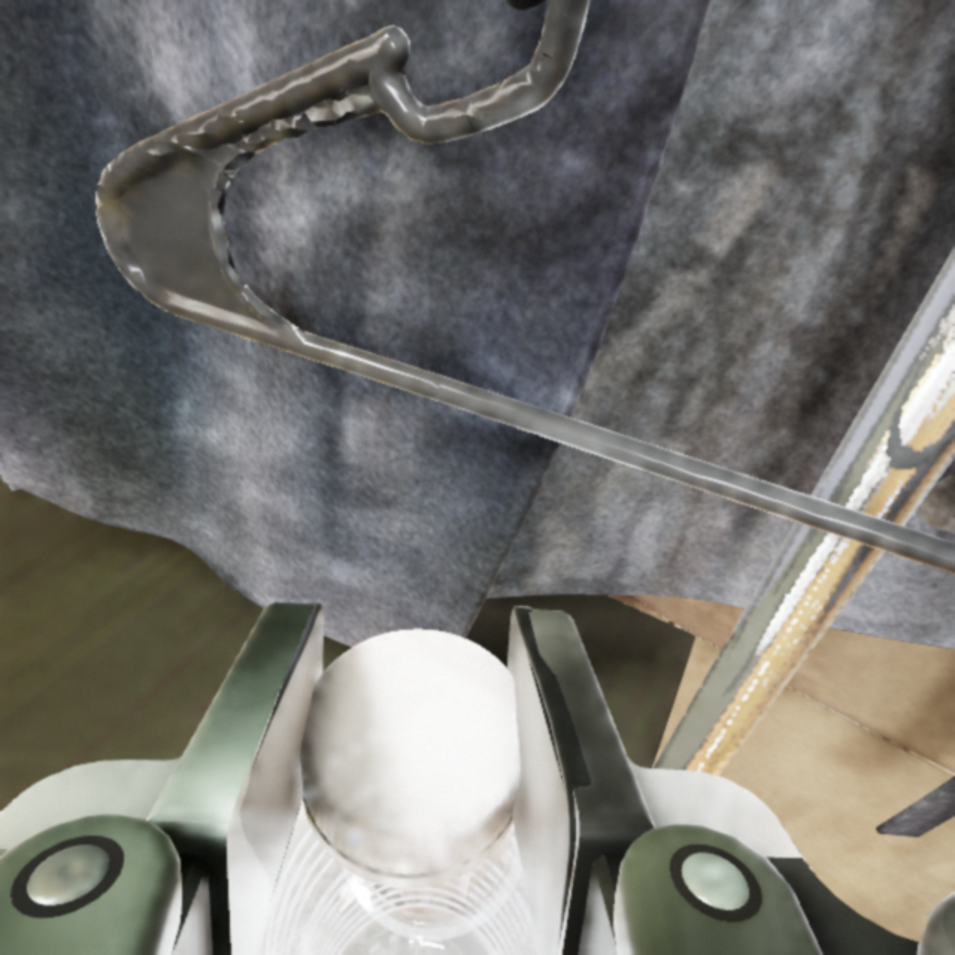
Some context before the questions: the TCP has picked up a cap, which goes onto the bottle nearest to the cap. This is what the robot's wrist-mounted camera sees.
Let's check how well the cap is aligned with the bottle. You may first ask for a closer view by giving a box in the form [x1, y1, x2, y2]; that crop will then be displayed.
[160, 515, 600, 955]
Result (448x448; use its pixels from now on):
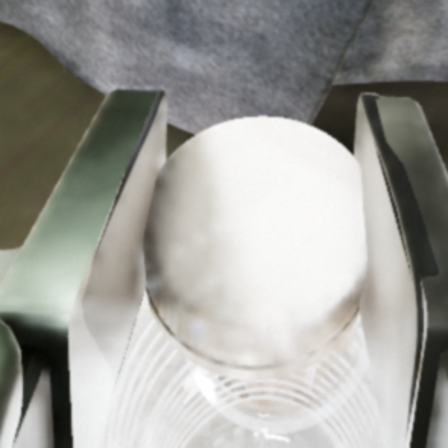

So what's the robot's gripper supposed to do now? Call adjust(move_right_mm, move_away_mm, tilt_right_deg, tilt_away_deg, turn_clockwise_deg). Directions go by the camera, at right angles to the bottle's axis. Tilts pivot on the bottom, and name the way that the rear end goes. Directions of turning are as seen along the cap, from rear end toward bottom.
adjust(3.5, 2.1, 0, -5, 0)

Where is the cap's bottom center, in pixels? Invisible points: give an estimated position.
(259, 258)

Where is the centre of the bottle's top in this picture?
(283, 285)

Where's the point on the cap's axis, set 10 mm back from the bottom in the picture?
(261, 213)

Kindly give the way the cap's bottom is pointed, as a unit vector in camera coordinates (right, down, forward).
[-0.08, 0.80, 0.59]

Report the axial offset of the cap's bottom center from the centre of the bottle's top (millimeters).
12.9 mm

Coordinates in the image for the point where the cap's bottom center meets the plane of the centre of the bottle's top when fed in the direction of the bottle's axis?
(258, 299)

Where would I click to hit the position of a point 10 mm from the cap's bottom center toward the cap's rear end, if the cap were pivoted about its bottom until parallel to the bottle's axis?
(261, 219)

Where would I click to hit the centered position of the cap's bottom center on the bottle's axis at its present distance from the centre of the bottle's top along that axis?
(287, 243)
